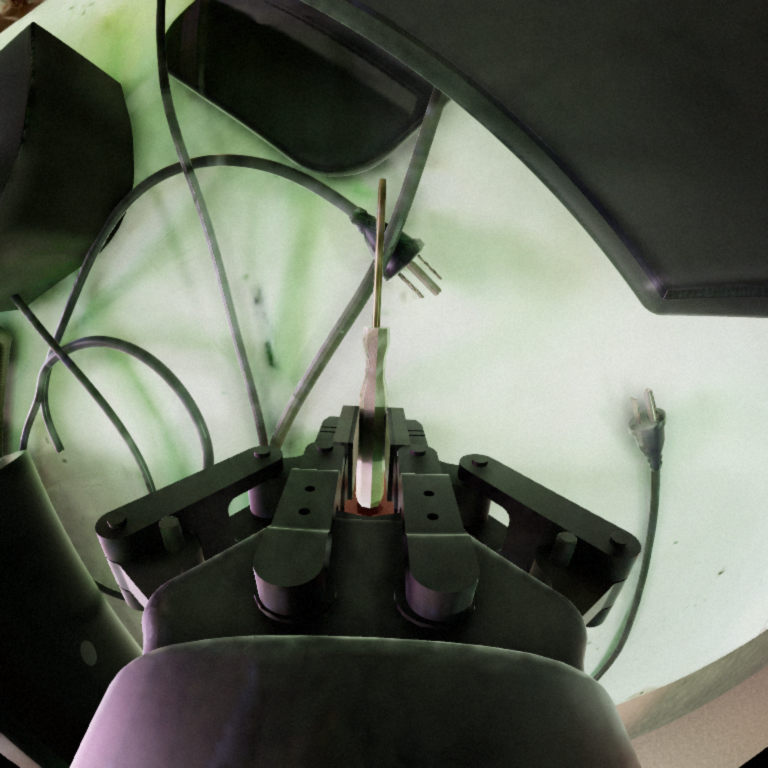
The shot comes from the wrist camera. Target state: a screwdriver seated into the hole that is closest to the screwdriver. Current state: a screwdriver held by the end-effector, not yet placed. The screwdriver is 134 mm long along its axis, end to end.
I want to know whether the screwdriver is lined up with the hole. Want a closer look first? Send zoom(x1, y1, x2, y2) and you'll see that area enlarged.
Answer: zoom(310, 420, 450, 560)
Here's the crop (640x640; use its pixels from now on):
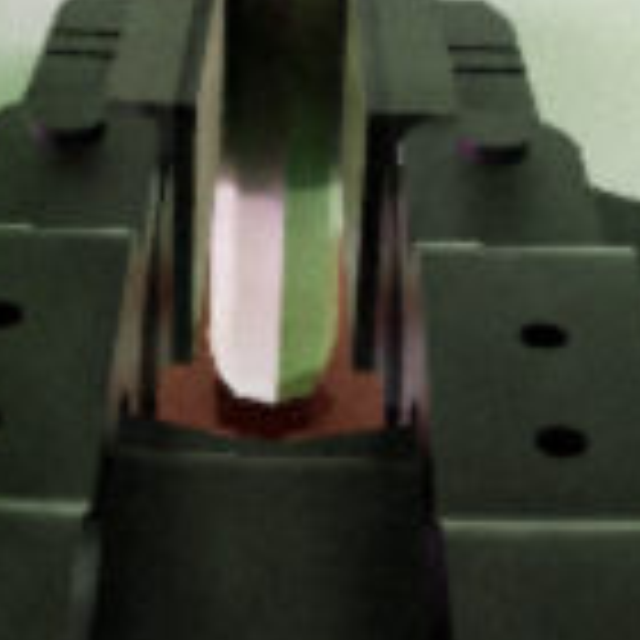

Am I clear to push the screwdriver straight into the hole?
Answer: Yes. It's lined up and straight, so guide it straight in.

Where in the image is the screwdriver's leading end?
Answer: (271, 373)

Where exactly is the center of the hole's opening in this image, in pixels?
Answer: (266, 402)

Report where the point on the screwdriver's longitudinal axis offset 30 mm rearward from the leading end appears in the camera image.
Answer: (280, 86)

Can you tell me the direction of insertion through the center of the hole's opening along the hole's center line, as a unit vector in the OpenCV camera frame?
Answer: [-0.03, 0.98, 0.21]

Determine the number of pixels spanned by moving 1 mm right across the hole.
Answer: 10.4

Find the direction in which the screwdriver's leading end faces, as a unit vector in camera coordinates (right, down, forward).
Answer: [-0.04, 0.97, 0.24]

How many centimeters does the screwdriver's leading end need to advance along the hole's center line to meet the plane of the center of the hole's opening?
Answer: 0.3 cm

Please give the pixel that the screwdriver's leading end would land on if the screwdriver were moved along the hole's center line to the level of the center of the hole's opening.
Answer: (270, 401)

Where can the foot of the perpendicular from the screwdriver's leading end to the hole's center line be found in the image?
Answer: (267, 374)
